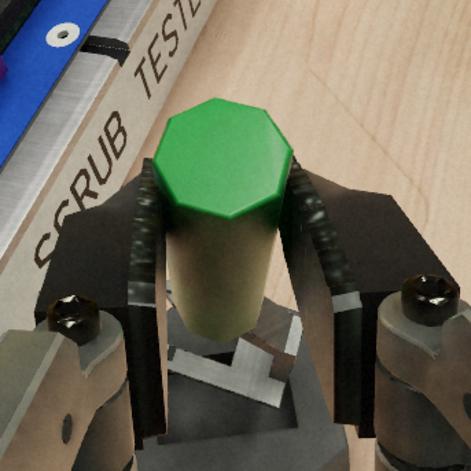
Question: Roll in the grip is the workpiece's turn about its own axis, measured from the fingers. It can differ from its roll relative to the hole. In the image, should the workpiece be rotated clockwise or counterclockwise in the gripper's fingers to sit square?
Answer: counterclockwise
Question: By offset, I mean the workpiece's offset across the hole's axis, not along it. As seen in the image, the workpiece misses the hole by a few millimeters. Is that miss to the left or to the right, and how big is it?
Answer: To the right, 4.4 mm
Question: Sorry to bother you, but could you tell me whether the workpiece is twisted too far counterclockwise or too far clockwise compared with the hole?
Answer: Clockwise
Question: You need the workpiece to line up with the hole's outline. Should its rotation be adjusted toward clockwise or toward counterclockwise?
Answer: It should be adjusted toward counterclockwise.
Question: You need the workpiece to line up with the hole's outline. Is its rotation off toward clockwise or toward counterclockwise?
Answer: It's off toward clockwise.
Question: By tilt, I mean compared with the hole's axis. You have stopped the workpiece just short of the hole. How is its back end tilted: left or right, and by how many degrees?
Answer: Right, 5°
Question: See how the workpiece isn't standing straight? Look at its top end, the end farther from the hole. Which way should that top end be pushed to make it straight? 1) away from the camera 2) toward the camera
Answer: 1
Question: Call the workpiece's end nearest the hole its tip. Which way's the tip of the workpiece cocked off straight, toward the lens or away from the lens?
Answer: Away
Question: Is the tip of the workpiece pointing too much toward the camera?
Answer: No
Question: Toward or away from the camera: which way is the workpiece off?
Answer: Away from the camera
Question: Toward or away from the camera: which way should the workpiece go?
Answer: Toward the camera
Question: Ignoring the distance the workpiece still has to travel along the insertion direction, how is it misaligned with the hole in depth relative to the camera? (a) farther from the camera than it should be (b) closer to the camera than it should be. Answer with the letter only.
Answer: a
